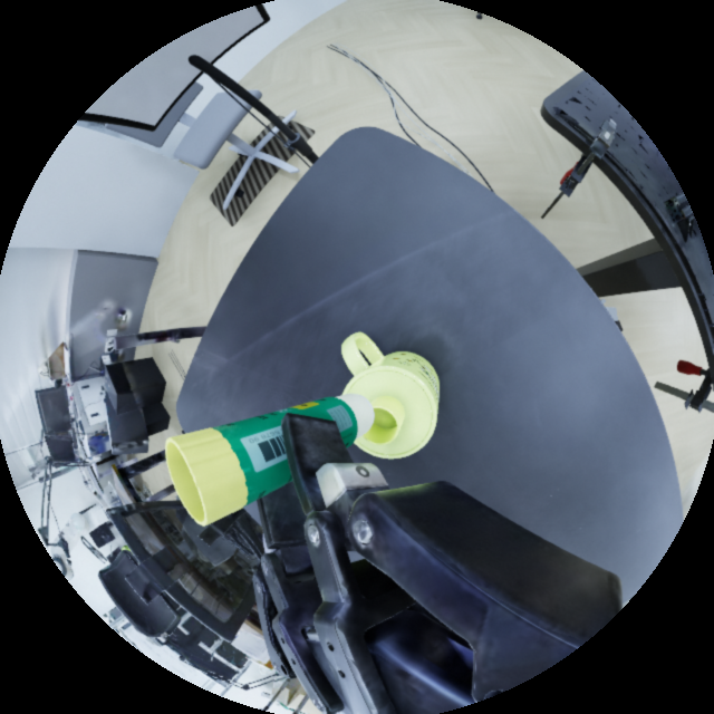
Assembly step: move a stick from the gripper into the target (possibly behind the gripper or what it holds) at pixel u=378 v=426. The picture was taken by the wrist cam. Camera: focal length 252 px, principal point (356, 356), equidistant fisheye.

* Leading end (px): (356, 413)
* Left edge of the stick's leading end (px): (340, 410)
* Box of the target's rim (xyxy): [359, 408, 397, 443]
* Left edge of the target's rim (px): (359, 423)
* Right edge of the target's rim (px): (397, 428)
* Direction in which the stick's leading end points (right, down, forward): [0.50, -0.04, 0.87]
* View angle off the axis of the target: 27 degrees
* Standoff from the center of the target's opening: 24 mm
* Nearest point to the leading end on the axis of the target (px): (368, 440)
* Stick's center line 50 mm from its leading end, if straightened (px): (320, 449)

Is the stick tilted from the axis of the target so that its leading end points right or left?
Right

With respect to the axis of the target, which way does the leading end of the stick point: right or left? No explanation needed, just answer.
Right

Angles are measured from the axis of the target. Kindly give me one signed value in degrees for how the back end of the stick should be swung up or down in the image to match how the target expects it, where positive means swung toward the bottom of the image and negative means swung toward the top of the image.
+4°

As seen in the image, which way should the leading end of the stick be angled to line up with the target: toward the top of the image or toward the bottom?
top

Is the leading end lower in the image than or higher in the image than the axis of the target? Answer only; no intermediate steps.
Higher

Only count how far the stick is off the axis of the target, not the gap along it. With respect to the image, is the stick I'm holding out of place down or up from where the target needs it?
up
